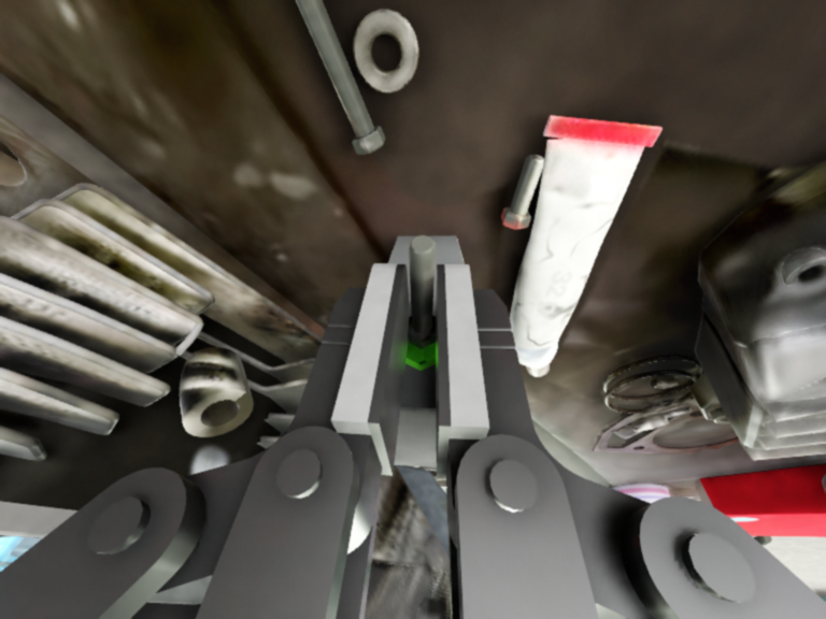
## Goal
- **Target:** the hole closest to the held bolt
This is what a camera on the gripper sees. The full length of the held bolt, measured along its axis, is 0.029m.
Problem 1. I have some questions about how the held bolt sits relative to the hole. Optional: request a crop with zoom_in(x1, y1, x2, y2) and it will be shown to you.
zoom_in(270, 210, 500, 440)
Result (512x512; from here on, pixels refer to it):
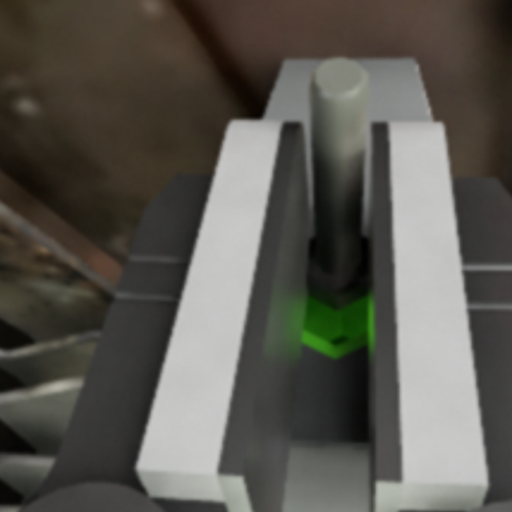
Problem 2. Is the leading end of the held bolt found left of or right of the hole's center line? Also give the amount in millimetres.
0.1 mm right
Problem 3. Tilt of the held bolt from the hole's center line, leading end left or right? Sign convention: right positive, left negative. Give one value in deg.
0
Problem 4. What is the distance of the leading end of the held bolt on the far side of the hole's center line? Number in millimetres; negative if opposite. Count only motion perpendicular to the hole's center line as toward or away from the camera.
+2.0
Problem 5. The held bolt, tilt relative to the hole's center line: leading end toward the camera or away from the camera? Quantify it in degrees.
5° away
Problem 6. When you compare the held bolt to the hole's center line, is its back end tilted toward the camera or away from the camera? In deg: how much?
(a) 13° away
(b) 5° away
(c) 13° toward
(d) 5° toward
d
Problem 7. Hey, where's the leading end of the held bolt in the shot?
(338, 278)
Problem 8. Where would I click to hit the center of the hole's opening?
(338, 297)
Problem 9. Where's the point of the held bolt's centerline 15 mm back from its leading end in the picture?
(336, 194)
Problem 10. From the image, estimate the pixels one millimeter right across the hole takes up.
8.7
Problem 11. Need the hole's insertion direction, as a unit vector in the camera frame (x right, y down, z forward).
[0.04, 0.68, 0.74]
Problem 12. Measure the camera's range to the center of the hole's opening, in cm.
8.2 cm
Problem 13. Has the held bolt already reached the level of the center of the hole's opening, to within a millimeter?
yes
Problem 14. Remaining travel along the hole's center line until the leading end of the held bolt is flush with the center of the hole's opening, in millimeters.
0.9 mm
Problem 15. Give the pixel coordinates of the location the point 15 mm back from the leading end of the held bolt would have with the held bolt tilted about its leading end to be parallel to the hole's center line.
(335, 185)
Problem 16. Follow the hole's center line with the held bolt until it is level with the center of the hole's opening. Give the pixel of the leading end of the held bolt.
(338, 283)
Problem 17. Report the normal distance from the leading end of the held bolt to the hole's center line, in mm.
2.0
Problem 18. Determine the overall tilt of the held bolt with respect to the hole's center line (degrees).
5
